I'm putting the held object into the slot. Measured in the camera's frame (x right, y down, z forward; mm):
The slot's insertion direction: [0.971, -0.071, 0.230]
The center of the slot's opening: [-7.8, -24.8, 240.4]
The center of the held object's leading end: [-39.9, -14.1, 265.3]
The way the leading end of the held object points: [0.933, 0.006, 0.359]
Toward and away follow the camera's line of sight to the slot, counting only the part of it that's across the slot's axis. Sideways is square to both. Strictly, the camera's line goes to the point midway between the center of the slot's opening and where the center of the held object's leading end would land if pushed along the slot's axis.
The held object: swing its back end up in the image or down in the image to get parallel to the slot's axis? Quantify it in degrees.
Down, 5 deg
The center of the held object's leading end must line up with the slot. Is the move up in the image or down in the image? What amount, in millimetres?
Up, 10.9 mm
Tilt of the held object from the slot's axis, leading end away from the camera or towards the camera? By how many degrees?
Away, 7 deg
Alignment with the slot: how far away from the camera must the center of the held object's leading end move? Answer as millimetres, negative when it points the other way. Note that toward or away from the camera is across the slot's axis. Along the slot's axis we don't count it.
-31.0
